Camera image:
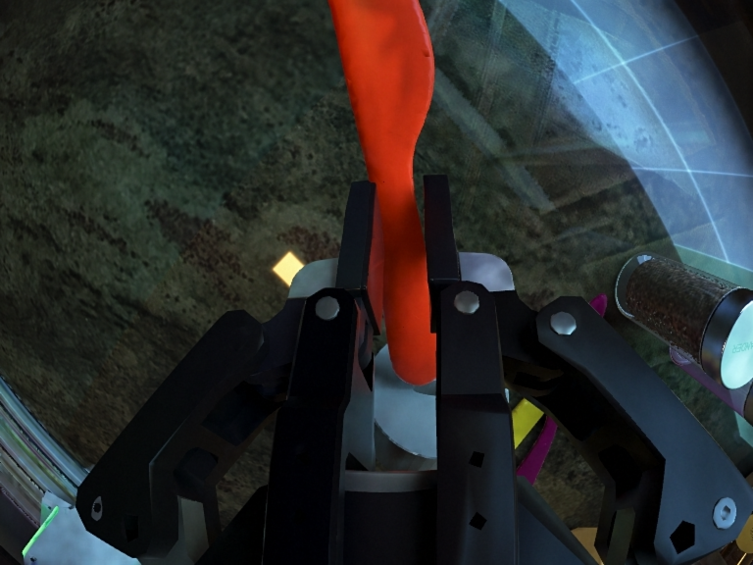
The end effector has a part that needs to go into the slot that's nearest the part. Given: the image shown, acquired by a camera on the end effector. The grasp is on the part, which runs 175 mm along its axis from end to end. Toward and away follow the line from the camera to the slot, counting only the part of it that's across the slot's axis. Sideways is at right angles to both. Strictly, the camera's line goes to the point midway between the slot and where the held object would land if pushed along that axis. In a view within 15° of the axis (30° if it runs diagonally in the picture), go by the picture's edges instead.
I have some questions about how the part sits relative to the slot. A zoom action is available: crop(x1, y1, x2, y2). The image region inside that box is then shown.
crop(330, 220, 570, 460)
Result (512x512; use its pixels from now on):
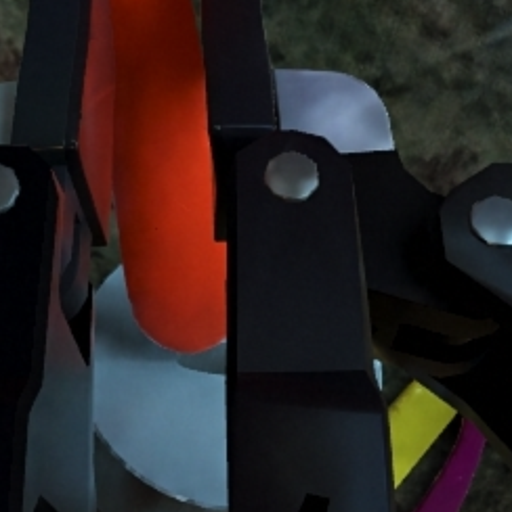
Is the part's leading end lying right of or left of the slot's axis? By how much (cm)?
0.81 cm left
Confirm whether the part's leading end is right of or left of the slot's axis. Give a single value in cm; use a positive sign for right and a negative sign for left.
-0.81
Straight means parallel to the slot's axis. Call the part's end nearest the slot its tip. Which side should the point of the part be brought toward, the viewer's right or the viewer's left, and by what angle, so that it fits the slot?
The viewer's left, 17°
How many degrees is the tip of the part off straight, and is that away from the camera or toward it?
5°, toward the camera
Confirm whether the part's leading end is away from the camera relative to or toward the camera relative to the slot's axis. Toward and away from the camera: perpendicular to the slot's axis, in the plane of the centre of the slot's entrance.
Toward
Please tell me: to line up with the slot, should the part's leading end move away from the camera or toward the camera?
Away
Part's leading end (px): (191, 350)
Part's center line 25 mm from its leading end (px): (180, 258)
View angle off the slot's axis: 30 degrees
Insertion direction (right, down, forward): [-0.08, 0.67, 0.73]
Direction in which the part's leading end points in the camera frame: [0.15, 0.80, 0.58]
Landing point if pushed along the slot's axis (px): (185, 367)
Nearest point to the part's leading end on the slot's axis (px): (241, 342)
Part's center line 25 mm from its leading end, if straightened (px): (218, 279)
